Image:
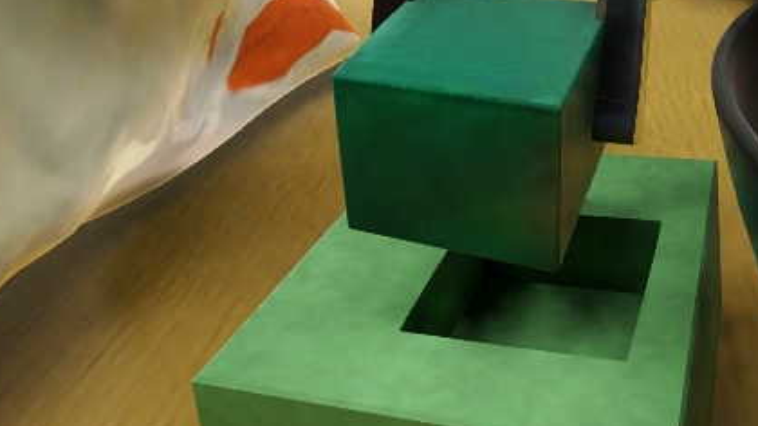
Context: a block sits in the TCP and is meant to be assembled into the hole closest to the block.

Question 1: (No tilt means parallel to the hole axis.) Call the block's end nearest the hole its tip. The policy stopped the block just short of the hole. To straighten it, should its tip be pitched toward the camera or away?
Its tip should be pitched toward the camera.

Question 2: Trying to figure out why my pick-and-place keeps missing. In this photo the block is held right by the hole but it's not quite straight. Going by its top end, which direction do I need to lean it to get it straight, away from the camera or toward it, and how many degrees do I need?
Away from the camera, 7.3°

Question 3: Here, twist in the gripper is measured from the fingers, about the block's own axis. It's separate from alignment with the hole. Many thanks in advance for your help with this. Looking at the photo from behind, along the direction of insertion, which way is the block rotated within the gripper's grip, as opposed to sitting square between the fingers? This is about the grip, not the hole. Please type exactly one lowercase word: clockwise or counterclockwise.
clockwise

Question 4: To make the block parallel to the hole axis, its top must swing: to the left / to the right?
Left

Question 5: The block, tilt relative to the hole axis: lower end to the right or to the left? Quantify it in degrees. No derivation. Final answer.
Left, 4.4 deg

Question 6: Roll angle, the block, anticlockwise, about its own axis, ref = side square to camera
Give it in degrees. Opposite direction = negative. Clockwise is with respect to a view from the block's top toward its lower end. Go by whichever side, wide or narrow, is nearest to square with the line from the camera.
-17.9
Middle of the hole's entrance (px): [540, 271]
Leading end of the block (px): [486, 181]
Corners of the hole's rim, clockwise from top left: [475, 206], [662, 221], [630, 363], [396, 331]
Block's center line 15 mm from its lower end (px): [485, 93]
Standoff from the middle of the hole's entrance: 17.0 mm
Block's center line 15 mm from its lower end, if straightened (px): [477, 88]
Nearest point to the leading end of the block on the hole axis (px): [531, 172]
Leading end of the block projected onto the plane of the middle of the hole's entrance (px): [496, 281]
